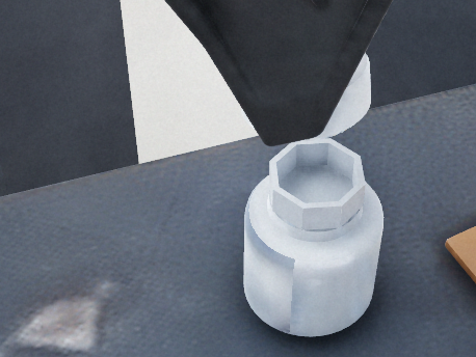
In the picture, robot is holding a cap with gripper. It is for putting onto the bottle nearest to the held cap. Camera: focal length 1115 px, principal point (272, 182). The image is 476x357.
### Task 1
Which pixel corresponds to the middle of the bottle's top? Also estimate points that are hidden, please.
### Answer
(317, 172)
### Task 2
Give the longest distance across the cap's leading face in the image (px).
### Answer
129 px
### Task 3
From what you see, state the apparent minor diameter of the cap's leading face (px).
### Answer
72 px
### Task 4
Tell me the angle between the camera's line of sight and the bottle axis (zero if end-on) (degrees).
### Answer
42°
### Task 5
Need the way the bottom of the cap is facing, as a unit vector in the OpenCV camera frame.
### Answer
[0.10, 0.78, 0.61]
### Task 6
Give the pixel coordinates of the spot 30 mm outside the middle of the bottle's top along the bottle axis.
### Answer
(323, 72)
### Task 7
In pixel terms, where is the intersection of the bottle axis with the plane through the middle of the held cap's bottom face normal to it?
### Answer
(320, 109)
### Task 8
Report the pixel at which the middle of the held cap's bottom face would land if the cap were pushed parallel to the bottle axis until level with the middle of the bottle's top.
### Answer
(303, 170)
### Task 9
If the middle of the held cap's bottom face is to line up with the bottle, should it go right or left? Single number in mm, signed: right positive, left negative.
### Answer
3.1
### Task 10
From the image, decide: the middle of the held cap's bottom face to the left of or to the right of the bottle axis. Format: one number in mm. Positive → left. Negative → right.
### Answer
3.1
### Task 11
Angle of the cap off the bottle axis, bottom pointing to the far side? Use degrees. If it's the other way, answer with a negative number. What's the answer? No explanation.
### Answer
-10
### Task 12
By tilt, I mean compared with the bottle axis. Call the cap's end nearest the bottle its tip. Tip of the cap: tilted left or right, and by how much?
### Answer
Right by 7°
